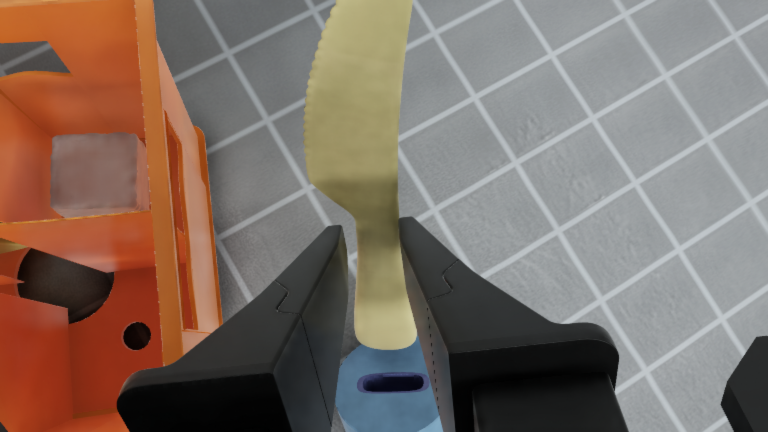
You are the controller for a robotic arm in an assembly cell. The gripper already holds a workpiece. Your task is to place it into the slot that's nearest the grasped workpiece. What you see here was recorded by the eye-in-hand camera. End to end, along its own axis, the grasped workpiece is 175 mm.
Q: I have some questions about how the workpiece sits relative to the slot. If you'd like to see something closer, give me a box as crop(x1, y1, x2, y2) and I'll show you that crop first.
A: crop(250, 130, 530, 410)
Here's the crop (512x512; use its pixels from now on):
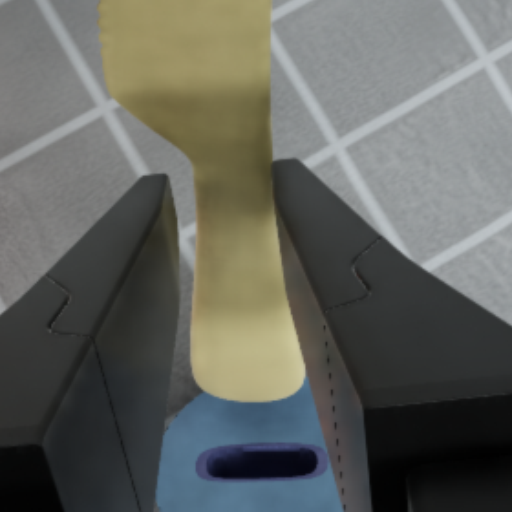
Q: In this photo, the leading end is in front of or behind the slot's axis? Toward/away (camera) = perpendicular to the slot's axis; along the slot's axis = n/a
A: Behind
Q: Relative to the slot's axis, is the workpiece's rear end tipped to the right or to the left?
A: Right
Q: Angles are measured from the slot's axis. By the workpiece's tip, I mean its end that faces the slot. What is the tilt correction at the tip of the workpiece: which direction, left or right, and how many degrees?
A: Right, 3°
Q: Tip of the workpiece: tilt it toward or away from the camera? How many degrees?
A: Toward, 15°
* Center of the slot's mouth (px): (261, 462)
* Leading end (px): (251, 395)
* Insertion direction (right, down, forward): [0.15, 0.70, 0.69]
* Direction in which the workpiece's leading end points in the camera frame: [0.04, 0.53, 0.85]
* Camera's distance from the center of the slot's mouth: 27.7 cm
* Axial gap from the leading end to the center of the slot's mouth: 1.4 cm
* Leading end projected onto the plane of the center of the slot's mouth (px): (260, 432)
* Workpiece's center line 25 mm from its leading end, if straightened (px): (232, 320)
